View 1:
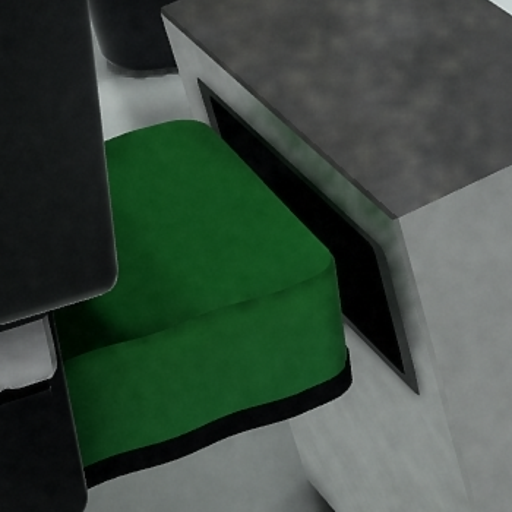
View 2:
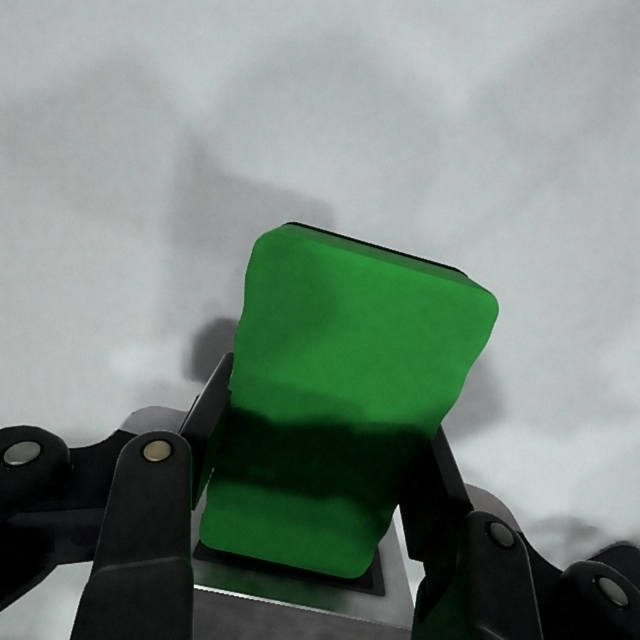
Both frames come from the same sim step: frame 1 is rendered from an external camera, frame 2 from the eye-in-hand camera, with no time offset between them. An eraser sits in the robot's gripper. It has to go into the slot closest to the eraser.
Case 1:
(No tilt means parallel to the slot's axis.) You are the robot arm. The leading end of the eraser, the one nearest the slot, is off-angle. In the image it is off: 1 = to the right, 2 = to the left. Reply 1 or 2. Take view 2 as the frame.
2

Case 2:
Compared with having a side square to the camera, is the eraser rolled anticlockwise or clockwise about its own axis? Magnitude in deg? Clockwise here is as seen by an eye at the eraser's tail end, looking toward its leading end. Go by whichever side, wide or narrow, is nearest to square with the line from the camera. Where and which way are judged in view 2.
anticlockwise, 10.6°

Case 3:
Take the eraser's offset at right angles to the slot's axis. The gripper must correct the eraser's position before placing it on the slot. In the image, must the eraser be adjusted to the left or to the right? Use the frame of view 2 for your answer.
To the right

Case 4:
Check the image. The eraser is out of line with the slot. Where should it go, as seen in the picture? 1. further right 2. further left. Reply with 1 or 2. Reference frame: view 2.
1

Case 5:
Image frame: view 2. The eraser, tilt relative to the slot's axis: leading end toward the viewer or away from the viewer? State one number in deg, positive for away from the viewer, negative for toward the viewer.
+6.3

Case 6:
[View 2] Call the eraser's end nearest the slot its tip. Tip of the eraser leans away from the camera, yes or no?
Yes

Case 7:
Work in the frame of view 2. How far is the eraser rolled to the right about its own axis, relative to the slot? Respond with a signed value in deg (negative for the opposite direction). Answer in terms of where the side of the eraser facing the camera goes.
-0.3

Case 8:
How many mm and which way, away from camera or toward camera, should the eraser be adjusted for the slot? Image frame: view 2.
3.1 mm away from the camera.

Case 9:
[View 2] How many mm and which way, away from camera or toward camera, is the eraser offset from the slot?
3.1 mm toward the camera.
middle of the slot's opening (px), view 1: [303, 229]
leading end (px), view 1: [280, 244]
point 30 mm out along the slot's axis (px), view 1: [112, 318]
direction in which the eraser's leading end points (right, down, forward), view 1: [0.89, -0.29, 0.35]
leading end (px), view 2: [283, 535]
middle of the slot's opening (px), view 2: [293, 542]
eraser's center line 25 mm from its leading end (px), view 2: [301, 485]
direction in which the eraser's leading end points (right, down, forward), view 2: [-0.27, 0.89, 0.38]
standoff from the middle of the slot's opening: 5.2 mm
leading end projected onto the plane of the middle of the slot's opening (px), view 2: [280, 546]
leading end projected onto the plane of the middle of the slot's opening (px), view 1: [313, 229]
